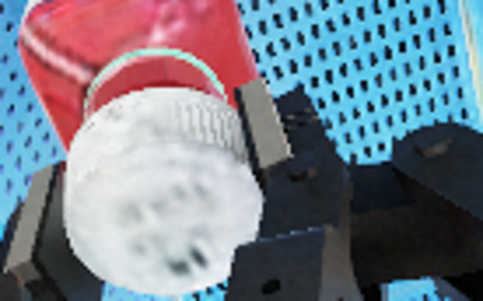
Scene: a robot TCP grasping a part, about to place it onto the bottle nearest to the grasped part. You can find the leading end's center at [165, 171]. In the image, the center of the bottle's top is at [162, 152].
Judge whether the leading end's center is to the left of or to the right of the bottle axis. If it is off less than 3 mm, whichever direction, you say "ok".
ok
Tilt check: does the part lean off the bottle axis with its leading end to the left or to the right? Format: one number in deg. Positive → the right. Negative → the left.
3
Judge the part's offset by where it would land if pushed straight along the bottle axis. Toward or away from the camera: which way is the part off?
Toward the camera
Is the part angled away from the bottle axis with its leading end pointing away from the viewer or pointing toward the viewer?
toward
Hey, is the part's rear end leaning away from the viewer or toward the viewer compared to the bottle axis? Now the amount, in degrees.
away, 9 deg
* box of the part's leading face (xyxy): [67, 87, 261, 243]
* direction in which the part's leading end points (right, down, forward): [-0.09, -0.61, 0.79]
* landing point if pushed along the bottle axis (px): [160, 143]
